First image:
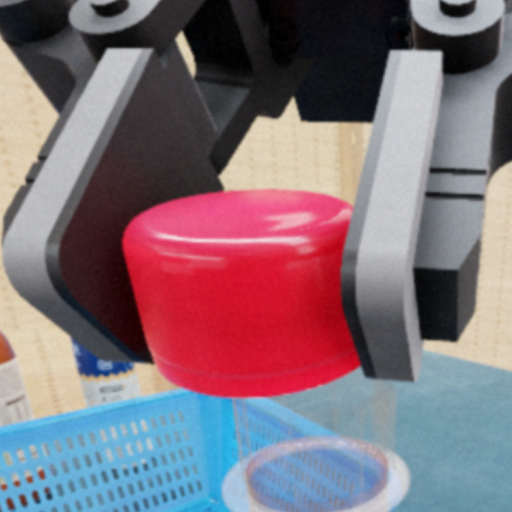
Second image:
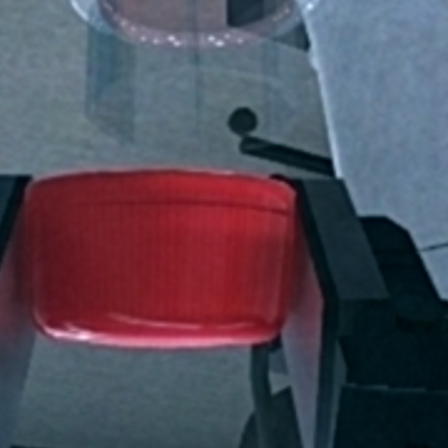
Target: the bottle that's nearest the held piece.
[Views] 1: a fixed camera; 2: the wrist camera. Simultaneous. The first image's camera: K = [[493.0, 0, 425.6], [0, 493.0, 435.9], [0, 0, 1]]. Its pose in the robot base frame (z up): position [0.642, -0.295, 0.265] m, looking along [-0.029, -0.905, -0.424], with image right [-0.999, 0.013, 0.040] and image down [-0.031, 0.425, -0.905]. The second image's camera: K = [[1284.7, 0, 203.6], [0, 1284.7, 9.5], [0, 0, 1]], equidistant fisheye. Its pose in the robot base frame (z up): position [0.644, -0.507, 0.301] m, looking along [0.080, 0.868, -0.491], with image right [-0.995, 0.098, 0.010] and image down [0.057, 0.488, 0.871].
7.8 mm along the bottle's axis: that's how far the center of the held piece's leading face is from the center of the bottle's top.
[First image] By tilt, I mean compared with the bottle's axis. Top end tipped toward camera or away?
toward
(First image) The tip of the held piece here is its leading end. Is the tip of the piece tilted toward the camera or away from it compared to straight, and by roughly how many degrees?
Away from the camera, 12.0°
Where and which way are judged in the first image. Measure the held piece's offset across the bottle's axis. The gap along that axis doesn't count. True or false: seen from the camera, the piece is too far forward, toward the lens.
True
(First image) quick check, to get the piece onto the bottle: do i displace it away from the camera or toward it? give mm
away from the camera, 2.2 mm
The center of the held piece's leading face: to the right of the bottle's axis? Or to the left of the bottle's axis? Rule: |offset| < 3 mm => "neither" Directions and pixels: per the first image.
left
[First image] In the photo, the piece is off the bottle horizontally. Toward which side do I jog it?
The right side
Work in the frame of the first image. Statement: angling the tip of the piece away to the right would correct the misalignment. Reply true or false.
false
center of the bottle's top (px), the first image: x=314, y=384
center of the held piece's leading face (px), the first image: x=273, y=340
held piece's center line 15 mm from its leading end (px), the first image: x=251, y=234
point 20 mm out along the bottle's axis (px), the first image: x=306, y=251
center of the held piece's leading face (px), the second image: x=160, y=189
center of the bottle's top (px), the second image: x=197, y=115
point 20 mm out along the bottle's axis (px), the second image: x=199, y=277
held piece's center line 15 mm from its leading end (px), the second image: x=158, y=317
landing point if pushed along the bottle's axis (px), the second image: x=160, y=129
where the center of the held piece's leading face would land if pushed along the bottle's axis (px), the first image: x=278, y=390
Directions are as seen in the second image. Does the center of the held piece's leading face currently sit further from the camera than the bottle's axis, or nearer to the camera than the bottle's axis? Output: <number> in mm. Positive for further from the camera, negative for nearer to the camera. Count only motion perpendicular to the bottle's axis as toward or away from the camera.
4.0
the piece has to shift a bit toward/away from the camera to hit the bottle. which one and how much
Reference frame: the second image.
toward, 4.0 mm
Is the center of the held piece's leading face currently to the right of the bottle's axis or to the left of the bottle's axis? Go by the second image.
left
